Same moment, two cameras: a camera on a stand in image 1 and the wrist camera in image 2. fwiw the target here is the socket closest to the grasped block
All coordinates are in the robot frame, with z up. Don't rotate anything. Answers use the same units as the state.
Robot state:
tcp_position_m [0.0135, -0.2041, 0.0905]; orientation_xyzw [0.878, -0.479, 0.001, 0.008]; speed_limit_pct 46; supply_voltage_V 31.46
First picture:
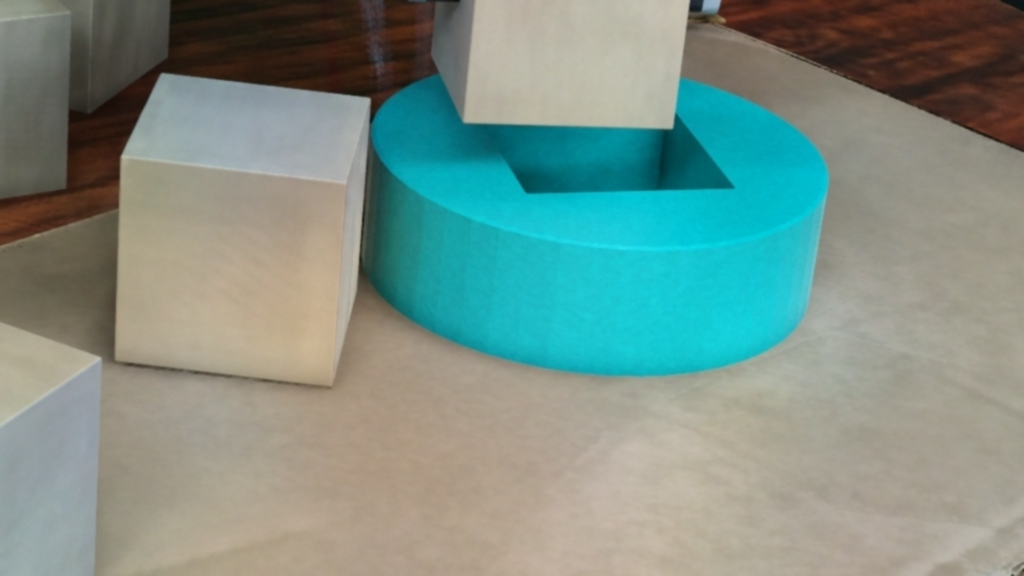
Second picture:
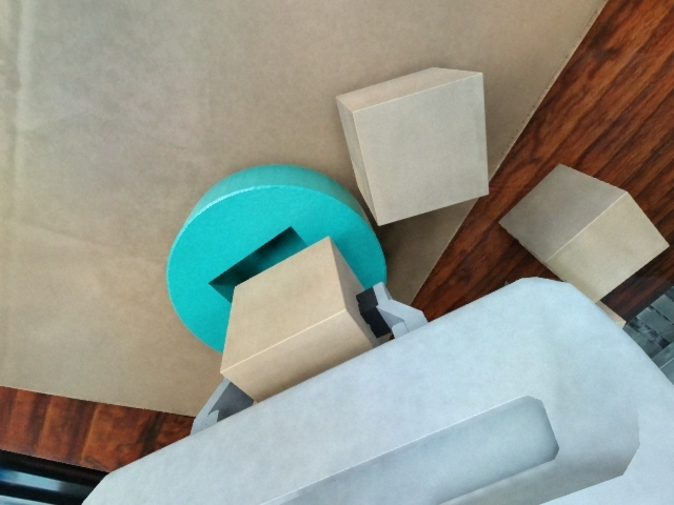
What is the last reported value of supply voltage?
31.46 V

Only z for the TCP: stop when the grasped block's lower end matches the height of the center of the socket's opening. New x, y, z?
[0.0135, -0.2041, 0.0755]

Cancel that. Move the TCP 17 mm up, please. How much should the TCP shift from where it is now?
[0.0000, 0.0000, 0.0170]
